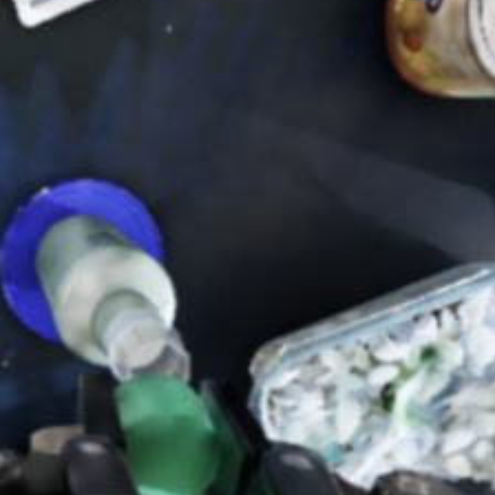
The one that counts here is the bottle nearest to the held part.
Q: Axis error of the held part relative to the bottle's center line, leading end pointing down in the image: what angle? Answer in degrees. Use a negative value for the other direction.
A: -2.0
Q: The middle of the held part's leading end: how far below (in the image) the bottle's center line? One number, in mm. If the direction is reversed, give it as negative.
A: -1.9
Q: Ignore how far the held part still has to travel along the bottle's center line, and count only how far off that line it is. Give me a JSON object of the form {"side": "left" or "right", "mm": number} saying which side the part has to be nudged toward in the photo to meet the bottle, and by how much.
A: {"side": "right", "mm": 11.3}
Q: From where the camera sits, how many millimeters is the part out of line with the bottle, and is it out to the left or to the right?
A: 11.3 mm, to the left
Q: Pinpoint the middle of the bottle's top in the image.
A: x=157, y=370
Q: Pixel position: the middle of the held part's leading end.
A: x=151, y=418
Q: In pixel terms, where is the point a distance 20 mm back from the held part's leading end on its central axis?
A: x=164, y=460
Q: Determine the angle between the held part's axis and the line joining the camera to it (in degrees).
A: 29.3 degrees
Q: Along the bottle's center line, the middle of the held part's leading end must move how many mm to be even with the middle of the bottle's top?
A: 36.1 mm
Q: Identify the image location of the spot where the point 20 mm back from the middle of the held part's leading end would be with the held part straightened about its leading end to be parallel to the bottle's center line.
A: x=173, y=457
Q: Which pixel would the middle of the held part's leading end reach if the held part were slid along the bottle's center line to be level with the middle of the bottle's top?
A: x=121, y=365
